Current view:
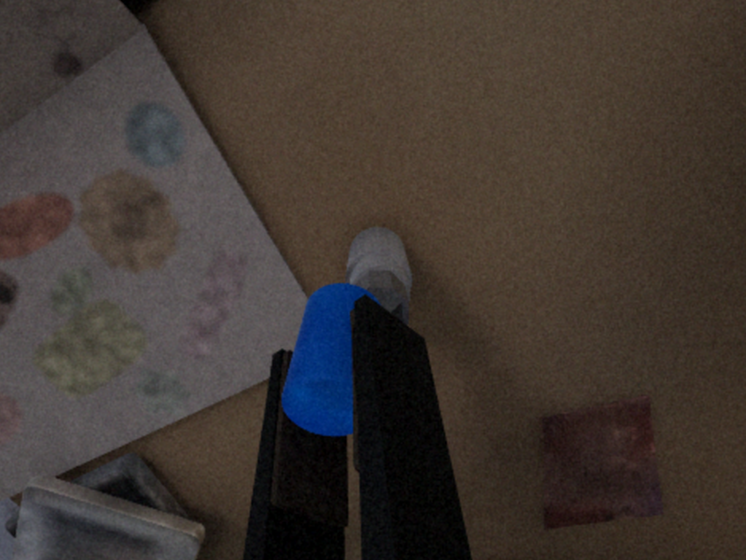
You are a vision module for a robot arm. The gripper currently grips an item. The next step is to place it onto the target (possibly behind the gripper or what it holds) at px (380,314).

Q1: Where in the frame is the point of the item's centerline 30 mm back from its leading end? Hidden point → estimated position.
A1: [331, 388]

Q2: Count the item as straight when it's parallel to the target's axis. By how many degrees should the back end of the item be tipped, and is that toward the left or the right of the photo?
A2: 4°, toward the right.

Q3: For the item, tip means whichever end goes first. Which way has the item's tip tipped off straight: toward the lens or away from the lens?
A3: Toward the lens, by 20°.

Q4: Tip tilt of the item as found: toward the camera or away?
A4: As found, the tip is tilted 20° toward the camera.

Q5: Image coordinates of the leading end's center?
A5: [344, 314]

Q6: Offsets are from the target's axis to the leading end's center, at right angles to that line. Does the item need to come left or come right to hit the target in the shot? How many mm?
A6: Right, 11.3 mm

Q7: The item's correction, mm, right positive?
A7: 11.3 mm

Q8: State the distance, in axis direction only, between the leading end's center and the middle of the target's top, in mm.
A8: 4.8 mm

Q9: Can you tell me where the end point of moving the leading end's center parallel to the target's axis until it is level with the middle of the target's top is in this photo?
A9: [345, 308]

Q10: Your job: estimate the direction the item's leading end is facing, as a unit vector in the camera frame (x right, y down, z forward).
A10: [0.10, -0.67, 0.74]

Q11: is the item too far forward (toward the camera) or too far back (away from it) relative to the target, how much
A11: too far forward, 1.4 mm

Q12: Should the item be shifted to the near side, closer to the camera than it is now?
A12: No

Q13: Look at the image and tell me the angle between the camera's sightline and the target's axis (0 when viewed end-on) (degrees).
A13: 20 deg

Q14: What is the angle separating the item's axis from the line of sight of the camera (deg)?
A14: 41 deg

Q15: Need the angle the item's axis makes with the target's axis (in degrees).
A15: 21 deg
